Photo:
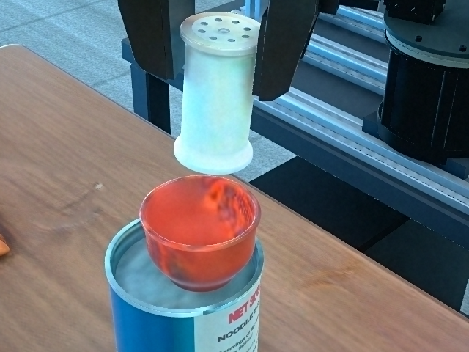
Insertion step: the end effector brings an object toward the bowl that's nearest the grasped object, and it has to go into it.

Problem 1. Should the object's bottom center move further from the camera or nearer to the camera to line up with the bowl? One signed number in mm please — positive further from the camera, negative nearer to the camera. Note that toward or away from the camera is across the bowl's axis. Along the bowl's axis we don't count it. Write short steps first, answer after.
Bottom at (213, 152), bowl at (200, 209)
Gap along the axis ≈ 25.2 mm
Pushed straight in, it lands at (213, 206)
Its miss has a component of 2.5 px further from the camera
Scale that way ≈ 1.57 px/mm
Offset = 2.5 / 1.57 = 1.6 mm
Answer: -1.6
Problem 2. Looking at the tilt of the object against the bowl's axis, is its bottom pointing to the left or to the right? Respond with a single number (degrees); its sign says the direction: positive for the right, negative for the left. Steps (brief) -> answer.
Bottom at (213, 152)
30 mm back along its center line: (219, 80)
If it were straight, that would be at (213, 79)
The difference has a component of 6.7 px to the right
At about 2.89 px/mm, that's 6.7 / 2.89 = 2.3 mm
Its rear end leans asin(2.3 / 30) = 4° that way, so its bottom points to the left
Answer: -4
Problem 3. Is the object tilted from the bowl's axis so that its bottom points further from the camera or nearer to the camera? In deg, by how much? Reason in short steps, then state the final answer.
Bottom at (213, 152)
30 mm back along its center line: (219, 80)
If it were straight, that would be at (213, 79)
The difference has a component of 0.5 px nearer to the camera
At about 1.35 px/mm, that's 0.5 / 1.35 = 0.4 mm
Its rear end leans asin(0.4 / 30) = 1° that way, so its bottom points further from the camera
Answer: 1 degree further
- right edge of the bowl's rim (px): (255, 208)
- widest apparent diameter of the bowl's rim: 110 px
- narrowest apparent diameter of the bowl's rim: 67 px
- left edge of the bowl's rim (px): (145, 209)
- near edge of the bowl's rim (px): (200, 244)
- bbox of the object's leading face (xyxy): [173, 130, 252, 175]
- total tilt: 5 degrees
